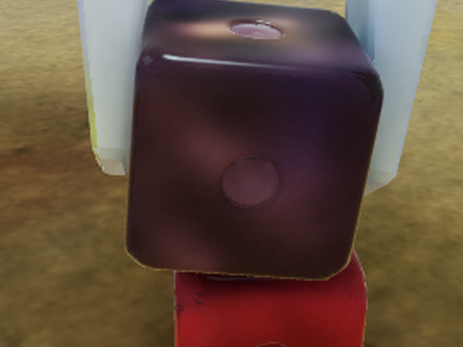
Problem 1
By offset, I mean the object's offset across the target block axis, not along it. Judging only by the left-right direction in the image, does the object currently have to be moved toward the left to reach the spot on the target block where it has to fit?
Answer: No
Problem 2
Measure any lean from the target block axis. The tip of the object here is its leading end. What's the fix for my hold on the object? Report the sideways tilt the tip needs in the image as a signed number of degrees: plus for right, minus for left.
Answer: 5°
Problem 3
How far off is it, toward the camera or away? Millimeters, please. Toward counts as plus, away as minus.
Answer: +4.6 mm
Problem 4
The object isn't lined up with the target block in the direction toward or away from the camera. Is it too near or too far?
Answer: Too near
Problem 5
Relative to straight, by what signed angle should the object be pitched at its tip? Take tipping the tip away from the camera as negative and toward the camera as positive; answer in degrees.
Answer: +3°
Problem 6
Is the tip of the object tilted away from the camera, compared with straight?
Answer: Yes
